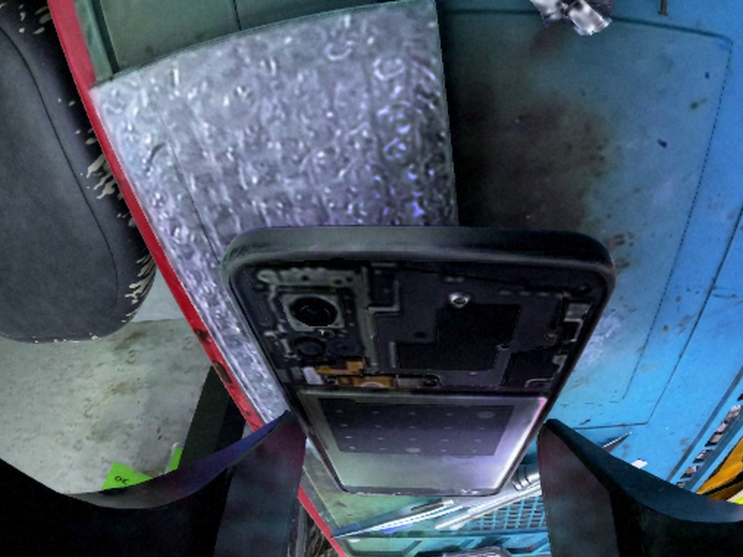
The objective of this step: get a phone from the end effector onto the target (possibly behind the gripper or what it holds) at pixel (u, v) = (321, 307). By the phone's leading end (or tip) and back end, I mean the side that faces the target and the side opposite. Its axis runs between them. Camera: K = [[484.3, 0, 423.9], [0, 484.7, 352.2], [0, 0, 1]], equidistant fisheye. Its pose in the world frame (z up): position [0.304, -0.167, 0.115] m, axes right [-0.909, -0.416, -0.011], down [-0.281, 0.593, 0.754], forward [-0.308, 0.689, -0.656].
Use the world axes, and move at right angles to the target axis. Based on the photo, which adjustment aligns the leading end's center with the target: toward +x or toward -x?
+x
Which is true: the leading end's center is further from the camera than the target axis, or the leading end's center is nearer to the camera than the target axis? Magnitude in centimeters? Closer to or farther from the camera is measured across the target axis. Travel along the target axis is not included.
further, 1.69 cm
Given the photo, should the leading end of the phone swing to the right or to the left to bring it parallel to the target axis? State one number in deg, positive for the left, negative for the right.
-1.1
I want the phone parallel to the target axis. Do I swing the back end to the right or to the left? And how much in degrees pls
left, 1.1°
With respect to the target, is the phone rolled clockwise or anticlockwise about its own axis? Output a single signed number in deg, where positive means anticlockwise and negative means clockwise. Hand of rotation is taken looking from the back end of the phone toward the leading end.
-7.1
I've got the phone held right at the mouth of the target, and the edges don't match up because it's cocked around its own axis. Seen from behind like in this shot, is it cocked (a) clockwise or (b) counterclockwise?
a
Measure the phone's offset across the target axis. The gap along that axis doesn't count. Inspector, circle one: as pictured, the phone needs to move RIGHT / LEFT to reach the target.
Left
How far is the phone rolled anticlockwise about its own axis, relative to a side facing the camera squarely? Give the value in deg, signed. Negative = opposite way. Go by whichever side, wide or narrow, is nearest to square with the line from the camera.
0.9
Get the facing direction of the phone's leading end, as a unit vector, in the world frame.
[0.07, -0.17, -0.98]
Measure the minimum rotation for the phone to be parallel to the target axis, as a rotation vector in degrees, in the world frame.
[10, 4, 0]
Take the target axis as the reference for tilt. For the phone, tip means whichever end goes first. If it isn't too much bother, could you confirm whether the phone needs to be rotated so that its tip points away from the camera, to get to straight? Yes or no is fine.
Yes
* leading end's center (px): (419, 412)
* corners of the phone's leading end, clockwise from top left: (216, 225), (622, 231), (499, 482), (341, 478)
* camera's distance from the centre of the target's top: 15.3 cm
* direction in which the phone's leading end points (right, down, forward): [0.02, -0.86, 0.51]
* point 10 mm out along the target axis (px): (316, 330)
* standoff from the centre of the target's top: 2.38 cm
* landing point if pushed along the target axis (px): (420, 354)
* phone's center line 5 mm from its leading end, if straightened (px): (419, 425)
